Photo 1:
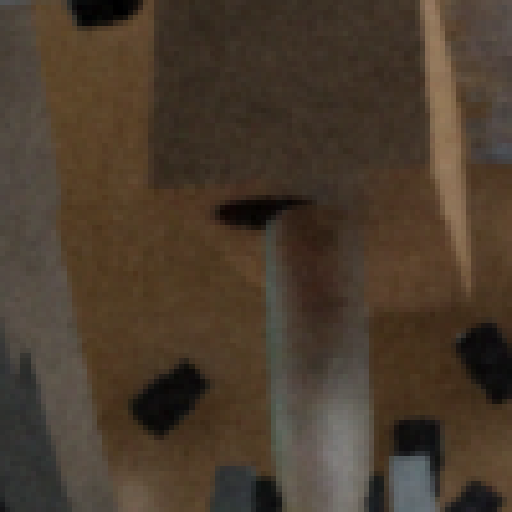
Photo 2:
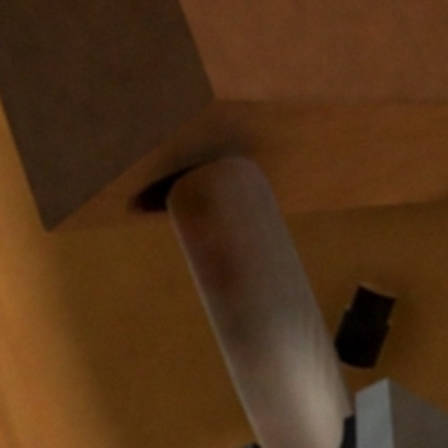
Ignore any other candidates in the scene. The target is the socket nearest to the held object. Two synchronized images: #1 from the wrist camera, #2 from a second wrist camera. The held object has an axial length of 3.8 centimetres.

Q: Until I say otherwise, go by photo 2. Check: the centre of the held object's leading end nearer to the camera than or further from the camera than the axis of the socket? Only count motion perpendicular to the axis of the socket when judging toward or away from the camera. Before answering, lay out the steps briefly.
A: Photo 2: leading end at (209, 174), socket at (188, 187)
Photo 1: leading end at (313, 214), socket at (268, 214)
Let g be the gap along the axis, d the offset away from photo 2's camera, and s the offset to the right in photo 2
s ≈ 2.6 mm
In photo 2 it looks -0.5 mm out along the axis: 0.95 g + 0.3 d = -0.5
In photo 1 it looks 4.9 mm across the axis (right is positive): -0.54 d + 0.84 s = 4.9
Solving: g = 1.1 mm, d = -5.0 mm
Answer: nearer
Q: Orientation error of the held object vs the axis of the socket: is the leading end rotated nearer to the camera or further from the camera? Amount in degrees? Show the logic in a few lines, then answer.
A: If it were straight, the held object would be seen about 72° from end-on
It's seen about 73° from end-on
Its tail end leans 73 - 72 = 1° further from the camera, so its leading end points nearer to the camera
Answer: 1° nearer
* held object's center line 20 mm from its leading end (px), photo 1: (320, 395)
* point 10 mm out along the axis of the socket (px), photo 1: (270, 300)
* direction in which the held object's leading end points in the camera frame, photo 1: [-0.04, -0.96, 0.29]
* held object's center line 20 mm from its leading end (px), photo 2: (279, 352)
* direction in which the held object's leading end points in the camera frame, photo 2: [-0.37, -0.92, 0.14]
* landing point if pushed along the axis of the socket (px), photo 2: (206, 165)
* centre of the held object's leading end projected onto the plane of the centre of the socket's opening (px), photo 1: (312, 205)
